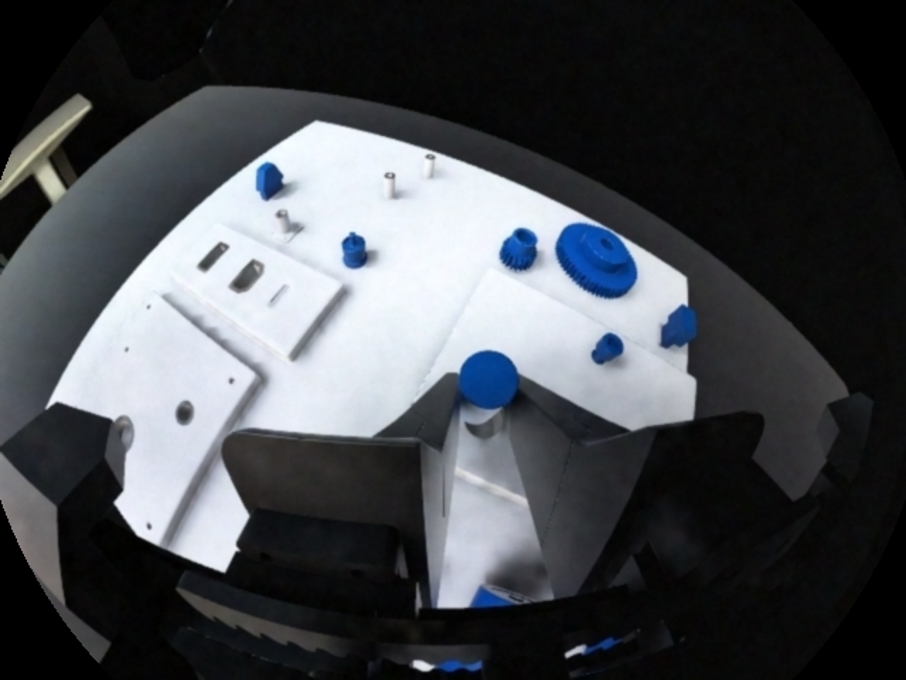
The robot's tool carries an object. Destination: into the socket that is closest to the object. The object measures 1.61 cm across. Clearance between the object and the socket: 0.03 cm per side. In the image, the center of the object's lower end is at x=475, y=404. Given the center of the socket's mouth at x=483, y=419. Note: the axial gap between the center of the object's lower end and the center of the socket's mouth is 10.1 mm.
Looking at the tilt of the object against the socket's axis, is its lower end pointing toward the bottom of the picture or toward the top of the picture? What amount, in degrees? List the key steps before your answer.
Lower end at x=475, y=404
30 mm back along its center line: x=482, y=392
If it were straight, that would be at x=494, y=378
The difference has a component of 13.0 px toward the bottom of the picture
At about 2.92 px/mm, that's 13.0 / 2.92 = 4.5 mm
Its top leans asin(4.5 / 30) = 9° that way, so its lower end points toward the top of the picture
Final answer: Up, 9°

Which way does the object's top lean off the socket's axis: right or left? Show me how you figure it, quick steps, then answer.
Lower end at x=475, y=404
30 mm back along its center line: x=482, y=392
If it were straight, that would be at x=494, y=378
The difference has a component of 12.2 px left
At about 3.02 px/mm, that's 12.2 / 3.02 = 4.0 mm
Its top leans asin(4.0 / 30) = 8° that way, so its lower end points right
Final answer: Left

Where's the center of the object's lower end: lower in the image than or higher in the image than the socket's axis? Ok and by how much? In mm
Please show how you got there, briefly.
Lower end at x=475, y=404, socket at x=483, y=419
Gap along the axis ≈ 10.1 mm
Pushed straight in, it lands at x=470, y=411
Its miss has a component of 7.8 px toward the top of the picture
Scale that way ≈ 2.21 px/mm
Offset = 7.8 / 2.21 = 3.5 mm
Final answer: Higher, 3.5 mm

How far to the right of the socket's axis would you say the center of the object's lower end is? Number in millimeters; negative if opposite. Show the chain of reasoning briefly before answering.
Lower end at x=475, y=404, socket at x=483, y=419
Gap along the axis ≈ 10.1 mm
Pushed straight in, it lands at x=470, y=411
Its miss has a component of 12.9 px left
Scale that way ≈ 2.25 px/mm
Offset = 12.9 / 2.25 = 5.7 mm
Final answer: -5.7
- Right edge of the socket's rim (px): x=502, y=419
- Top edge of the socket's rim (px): x=483, y=401
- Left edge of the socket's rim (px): x=464, y=419
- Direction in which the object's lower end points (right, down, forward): [-0.01, 0.33, 0.94]
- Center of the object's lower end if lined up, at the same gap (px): x=489, y=413
